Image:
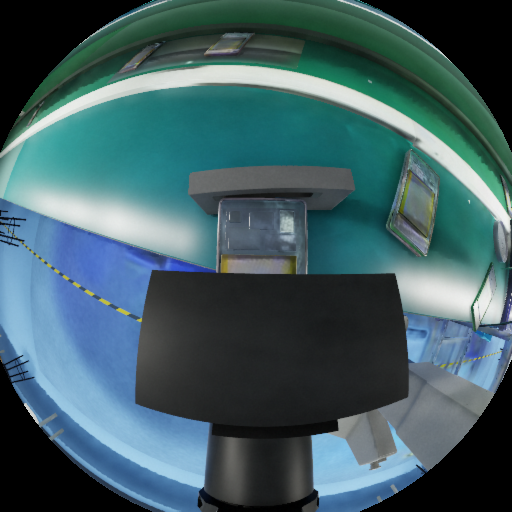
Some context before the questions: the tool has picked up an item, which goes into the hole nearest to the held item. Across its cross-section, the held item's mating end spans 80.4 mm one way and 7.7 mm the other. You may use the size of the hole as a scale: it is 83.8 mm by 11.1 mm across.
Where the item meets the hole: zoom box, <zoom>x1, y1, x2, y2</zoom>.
<zoom>170, 170, 340, 340</zoom>
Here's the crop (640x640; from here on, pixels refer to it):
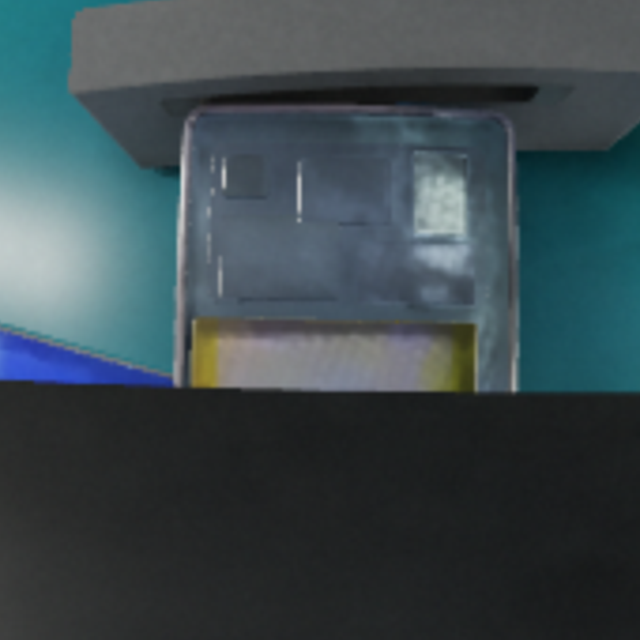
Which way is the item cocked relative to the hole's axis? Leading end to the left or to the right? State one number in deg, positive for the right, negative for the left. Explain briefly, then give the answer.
Leading end at (350, 108)
50 mm back along its center line: (347, 312)
If it were straight, that would be at (362, 312)
The difference has a component of 15.8 px to the left
At about 4.29 px/mm, that's 15.8 / 4.29 = 3.7 mm
Its rear end leans asin(3.7 / 50) = 4° that way, so its leading end points to the right
Answer: +4
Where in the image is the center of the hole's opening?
(370, 96)
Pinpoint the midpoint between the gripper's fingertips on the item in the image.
(344, 441)
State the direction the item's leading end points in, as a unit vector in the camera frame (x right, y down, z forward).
[0.02, -1.00, 0.03]
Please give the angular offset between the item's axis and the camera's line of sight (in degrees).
71 degrees
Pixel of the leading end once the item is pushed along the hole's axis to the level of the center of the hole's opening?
(350, 97)
